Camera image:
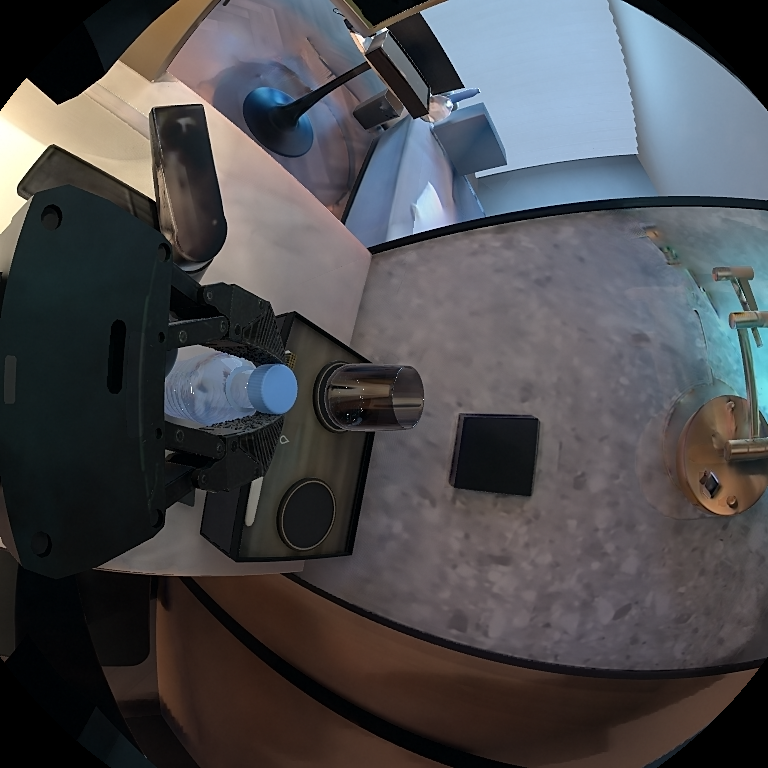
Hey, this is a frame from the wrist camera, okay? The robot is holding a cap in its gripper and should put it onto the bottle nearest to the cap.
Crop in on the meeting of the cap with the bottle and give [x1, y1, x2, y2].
[210, 330, 310, 430]
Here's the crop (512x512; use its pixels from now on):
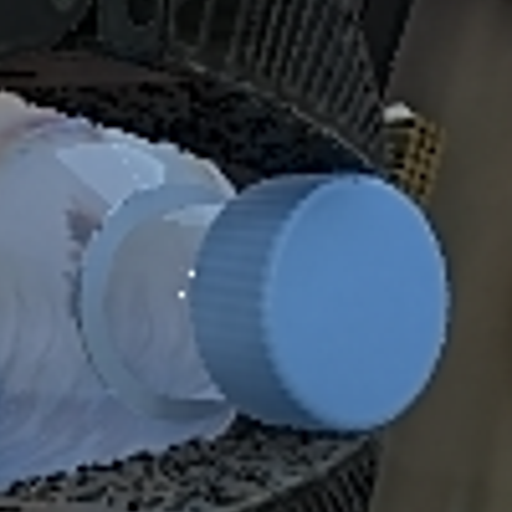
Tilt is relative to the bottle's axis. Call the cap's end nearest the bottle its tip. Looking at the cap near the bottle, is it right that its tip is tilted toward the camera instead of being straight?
Yes
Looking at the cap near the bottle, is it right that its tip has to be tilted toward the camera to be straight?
No
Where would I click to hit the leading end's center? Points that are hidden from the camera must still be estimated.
(287, 301)
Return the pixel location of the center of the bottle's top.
(223, 302)
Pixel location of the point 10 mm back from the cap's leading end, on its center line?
(341, 302)
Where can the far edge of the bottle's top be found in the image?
(302, 301)
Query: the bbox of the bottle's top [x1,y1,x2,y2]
[139, 203, 302, 400]
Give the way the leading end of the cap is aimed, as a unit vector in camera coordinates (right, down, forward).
[-0.87, 0.00, 0.49]
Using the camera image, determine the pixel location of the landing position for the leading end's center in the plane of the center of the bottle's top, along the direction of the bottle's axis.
(221, 302)
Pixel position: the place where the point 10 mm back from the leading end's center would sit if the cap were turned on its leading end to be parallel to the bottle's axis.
(334, 300)
